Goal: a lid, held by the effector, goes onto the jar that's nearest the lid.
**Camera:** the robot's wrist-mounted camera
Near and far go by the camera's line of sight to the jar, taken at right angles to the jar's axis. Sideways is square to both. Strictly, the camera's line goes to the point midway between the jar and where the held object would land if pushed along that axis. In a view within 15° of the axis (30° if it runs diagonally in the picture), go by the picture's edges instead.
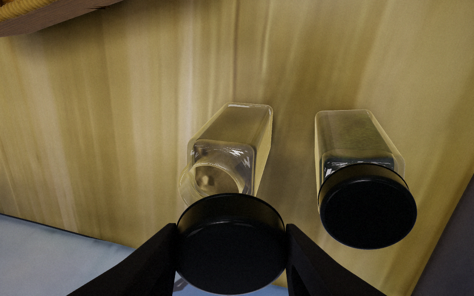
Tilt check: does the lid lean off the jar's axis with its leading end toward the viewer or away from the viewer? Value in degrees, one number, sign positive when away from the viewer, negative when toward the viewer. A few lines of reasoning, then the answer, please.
Leading end at (230, 234)
10 mm back along its center line: (230, 254)
If it were straight, that would be at (223, 252)
The difference has a component of 0.1 px away from the viewer
At about 1.94 px/mm, that's 0.1 / 1.94 = 0.1 mm
Its rear end leans asin(0.1 / 10) = 1° that way, so its leading end points toward the viewer
Answer: -1
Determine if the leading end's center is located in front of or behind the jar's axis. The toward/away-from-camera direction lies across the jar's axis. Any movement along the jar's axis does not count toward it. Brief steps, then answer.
Leading end at (230, 234), jar at (209, 192)
Gap along the axis ≈ 34.1 mm
Pushed straight on, it lands at (247, 188)
Its miss has a component of 19.5 px toward the viewer
Scale that way ≈ 1.56 px/mm
Offset = 19.5 / 1.56 = 12.5 mm
Answer: In front
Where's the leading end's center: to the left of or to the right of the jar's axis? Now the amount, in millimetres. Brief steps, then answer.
Leading end at (230, 234), jar at (209, 192)
Gap along the axis ≈ 34.1 mm
Pushed straight on, it lands at (247, 188)
Its miss has a component of 32.1 px to the right
Scale that way ≈ 1.92 px/mm
Offset = 32.1 / 1.92 = 16.7 mm
Answer: Right, 16.7 mm
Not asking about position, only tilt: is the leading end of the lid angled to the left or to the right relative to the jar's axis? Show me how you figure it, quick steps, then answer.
Leading end at (230, 234)
10 mm back along its center line: (230, 254)
If it were straight, that would be at (223, 252)
The difference has a component of 7.1 px to the right
At about 2.7 px/mm, that's 7.1 / 2.7 = 2.6 mm
Its rear end leans asin(2.6 / 10) = 15° that way, so its leading end points to the left
Answer: Left
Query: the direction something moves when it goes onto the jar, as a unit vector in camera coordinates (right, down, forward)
[0.23, -0.41, 0.88]
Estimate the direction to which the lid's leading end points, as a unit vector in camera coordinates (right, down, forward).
[-0.02, -0.51, 0.86]
